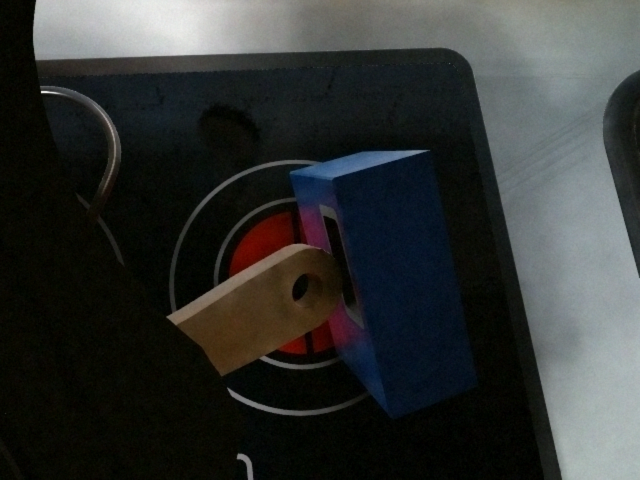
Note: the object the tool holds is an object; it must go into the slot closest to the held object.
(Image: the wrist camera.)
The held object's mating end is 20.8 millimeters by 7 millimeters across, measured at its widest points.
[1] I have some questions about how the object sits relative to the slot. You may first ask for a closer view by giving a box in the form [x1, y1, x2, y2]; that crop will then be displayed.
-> [170, 120, 460, 410]
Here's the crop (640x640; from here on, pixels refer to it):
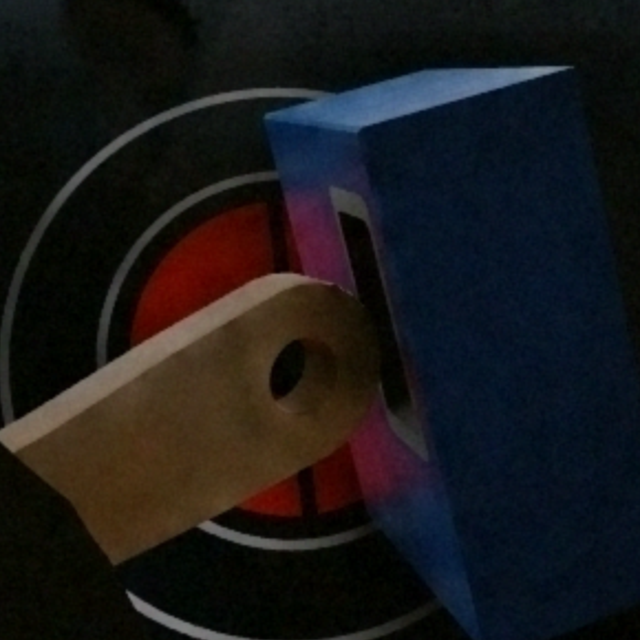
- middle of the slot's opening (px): [377, 321]
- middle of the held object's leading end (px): [362, 329]
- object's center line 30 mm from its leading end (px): [138, 452]
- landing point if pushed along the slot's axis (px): [383, 322]
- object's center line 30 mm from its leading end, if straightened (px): [109, 411]

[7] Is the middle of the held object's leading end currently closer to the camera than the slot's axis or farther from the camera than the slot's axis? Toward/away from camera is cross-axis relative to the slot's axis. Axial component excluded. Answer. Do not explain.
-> closer

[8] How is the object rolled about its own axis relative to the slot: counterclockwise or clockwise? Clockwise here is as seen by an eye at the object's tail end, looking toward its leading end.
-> clockwise

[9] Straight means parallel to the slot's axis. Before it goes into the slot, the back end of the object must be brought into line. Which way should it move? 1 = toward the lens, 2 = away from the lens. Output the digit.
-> 2

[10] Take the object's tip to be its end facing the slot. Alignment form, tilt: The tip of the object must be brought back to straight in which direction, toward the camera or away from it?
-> The tip must be brought back 16° toward the camera.

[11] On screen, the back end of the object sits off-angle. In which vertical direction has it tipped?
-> Down

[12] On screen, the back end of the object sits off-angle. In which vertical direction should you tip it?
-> Up
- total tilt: 19°
